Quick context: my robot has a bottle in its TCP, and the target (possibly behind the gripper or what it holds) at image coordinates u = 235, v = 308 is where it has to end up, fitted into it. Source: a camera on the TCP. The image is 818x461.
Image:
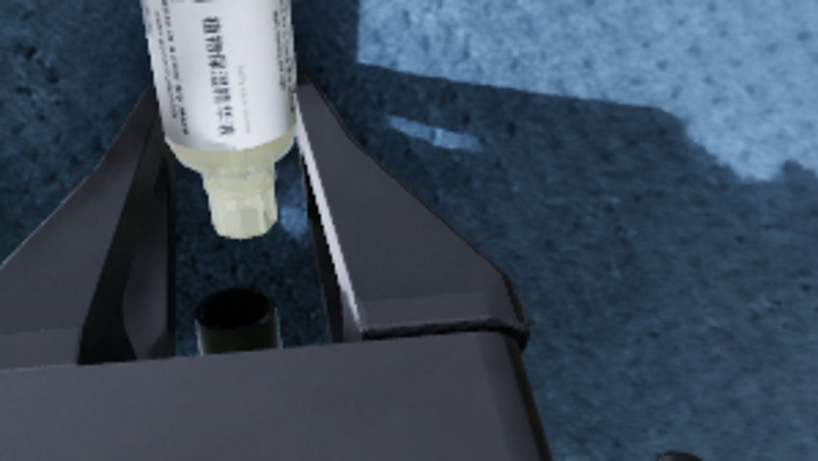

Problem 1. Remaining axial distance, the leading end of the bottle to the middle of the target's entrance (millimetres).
19.8 mm

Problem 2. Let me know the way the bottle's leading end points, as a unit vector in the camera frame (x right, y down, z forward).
[0.12, 0.90, 0.42]

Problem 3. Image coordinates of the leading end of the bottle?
(244, 220)

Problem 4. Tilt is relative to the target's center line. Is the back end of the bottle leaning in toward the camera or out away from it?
toward

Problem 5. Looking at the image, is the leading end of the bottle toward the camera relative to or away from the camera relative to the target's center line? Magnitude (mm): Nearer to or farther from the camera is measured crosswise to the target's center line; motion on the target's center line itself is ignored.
Away, 1.7 mm

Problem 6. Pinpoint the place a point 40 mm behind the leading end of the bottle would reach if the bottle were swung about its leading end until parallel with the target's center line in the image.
(221, 38)

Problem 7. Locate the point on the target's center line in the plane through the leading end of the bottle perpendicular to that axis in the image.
(224, 227)

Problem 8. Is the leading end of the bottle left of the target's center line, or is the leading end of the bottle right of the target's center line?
Right

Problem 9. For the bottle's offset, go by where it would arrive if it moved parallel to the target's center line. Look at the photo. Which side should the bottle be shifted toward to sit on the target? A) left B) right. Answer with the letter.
A
